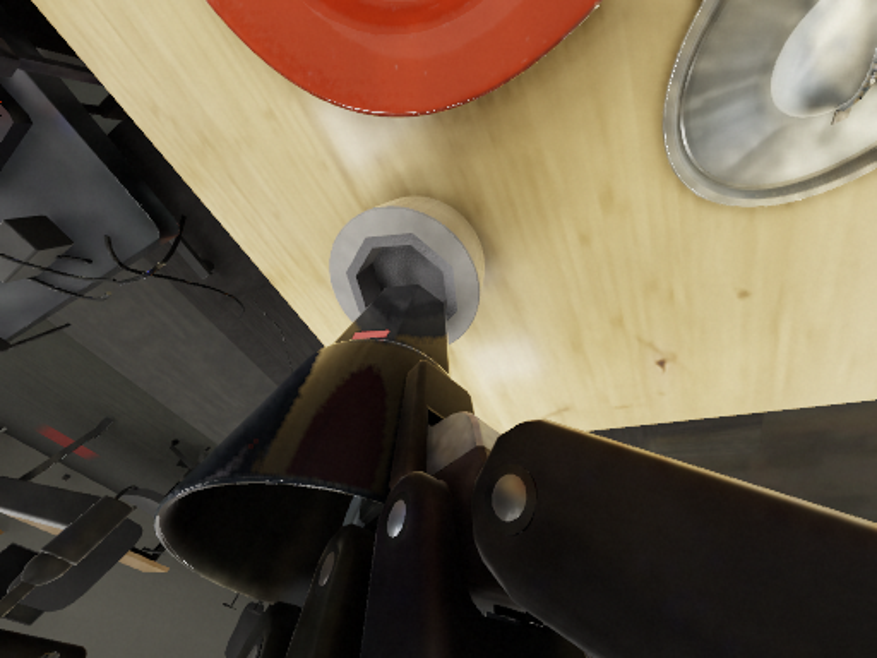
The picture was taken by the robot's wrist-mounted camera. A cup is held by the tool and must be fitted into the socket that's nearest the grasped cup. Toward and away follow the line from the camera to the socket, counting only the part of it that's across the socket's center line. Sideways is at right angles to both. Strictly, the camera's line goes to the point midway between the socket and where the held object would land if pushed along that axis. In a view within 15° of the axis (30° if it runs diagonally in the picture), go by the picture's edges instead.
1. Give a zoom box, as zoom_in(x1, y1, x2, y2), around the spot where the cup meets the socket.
zoom_in(210, 140, 600, 530)
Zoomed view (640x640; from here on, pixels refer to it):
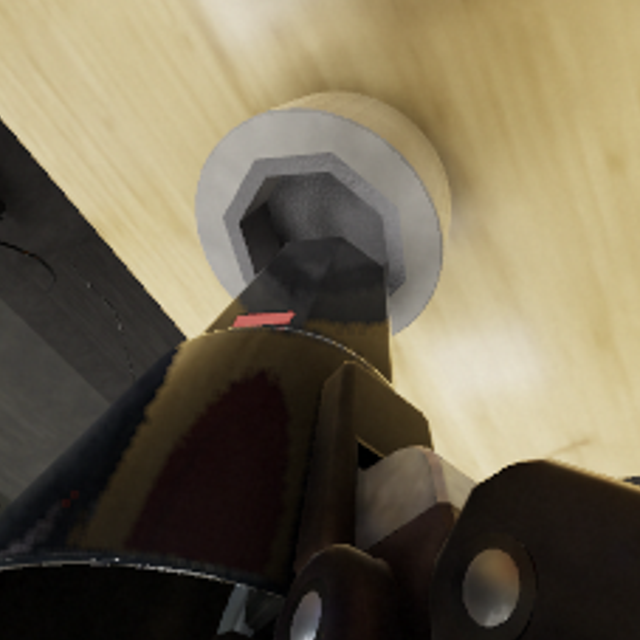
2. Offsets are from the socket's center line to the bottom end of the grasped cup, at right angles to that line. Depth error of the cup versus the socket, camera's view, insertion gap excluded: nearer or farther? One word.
farther
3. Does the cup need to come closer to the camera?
Yes.
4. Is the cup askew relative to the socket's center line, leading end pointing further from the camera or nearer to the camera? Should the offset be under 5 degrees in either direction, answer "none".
Further
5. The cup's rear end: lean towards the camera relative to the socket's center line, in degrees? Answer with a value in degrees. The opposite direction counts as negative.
8
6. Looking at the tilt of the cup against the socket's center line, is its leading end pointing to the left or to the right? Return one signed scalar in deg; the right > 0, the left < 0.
-5
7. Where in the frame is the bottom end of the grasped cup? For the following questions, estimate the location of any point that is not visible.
(327, 295)
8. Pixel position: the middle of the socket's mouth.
(313, 249)
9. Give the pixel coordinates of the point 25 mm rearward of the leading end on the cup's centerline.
(316, 327)
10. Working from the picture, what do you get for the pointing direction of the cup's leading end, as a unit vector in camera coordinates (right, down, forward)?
[0.06, -0.49, 0.87]
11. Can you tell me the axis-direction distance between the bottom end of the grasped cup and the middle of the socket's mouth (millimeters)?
5
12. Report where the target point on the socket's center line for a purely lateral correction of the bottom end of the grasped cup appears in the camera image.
(309, 254)
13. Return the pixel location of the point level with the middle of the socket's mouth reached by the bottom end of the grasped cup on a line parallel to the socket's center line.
(330, 289)
